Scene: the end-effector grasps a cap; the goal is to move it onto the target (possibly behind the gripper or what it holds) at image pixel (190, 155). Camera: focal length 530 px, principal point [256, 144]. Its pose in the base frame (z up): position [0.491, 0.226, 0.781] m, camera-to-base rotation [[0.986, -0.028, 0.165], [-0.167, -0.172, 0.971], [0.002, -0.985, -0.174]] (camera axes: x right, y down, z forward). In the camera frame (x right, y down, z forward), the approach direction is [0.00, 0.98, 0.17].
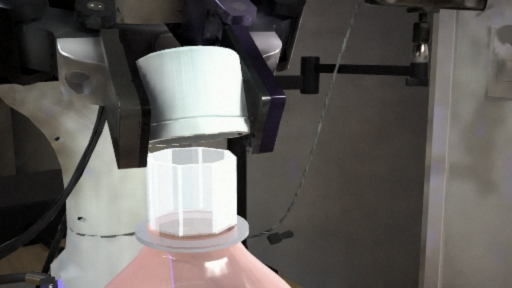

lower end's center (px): [195, 140]
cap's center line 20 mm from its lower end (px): [187, 70]
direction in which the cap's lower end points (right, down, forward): [0.12, 0.99, -0.07]
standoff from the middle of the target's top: 5 mm
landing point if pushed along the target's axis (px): [195, 157]
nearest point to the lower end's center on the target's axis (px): [189, 138]
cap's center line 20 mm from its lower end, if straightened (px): [193, 68]
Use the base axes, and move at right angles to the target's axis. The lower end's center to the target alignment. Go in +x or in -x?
-x
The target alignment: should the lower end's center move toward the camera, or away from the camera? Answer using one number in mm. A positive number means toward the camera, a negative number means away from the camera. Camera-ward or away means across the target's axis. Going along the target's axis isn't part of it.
-2
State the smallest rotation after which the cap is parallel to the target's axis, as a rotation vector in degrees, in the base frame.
[15, 5, 0]
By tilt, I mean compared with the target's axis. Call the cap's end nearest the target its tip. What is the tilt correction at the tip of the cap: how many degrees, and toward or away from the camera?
15° away from the camera
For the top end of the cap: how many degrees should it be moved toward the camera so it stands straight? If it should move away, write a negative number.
+15°
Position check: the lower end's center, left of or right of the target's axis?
right
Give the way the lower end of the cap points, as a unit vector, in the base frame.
[0.08, -0.26, -0.96]
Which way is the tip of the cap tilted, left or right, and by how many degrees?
Right, 5 degrees
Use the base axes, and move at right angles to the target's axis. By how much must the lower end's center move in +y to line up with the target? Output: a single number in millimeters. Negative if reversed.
2
